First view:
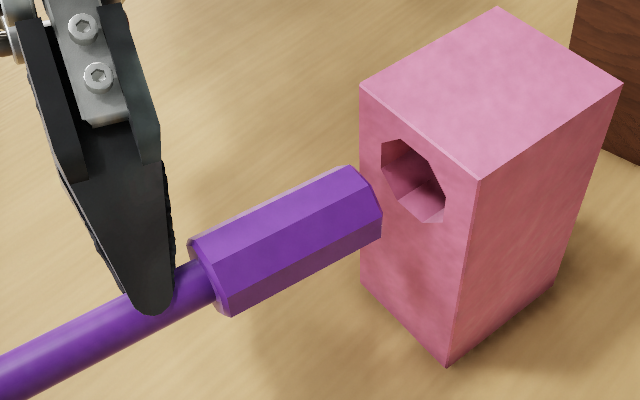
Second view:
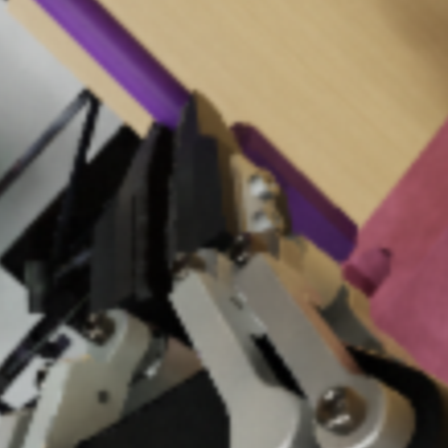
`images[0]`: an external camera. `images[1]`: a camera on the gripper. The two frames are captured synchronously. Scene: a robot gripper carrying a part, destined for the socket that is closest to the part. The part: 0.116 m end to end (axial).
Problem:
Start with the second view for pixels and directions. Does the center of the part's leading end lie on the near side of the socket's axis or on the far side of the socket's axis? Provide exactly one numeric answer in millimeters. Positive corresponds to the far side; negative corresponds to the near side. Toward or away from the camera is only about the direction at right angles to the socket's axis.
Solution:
-3.1
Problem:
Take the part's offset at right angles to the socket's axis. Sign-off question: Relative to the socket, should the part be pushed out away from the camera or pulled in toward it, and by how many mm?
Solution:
Out away from the camera, 3.1 mm
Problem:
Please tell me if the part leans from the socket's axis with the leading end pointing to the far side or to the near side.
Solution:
Far side
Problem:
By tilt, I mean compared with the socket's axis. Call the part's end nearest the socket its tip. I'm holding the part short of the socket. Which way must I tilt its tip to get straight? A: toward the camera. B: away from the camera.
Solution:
A
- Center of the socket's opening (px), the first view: (411, 182)
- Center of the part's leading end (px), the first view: (362, 199)
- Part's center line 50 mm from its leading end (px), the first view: (161, 302)
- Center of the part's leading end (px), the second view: (330, 253)
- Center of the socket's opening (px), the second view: (357, 281)
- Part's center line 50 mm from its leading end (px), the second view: (188, 121)
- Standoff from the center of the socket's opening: 12.3 mm
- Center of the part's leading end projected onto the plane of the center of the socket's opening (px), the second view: (363, 283)
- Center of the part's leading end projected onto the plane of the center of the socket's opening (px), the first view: (402, 173)
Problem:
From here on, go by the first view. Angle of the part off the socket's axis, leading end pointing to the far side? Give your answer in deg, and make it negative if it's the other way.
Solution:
-2
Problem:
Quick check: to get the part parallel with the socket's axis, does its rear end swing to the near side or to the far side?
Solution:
Near side
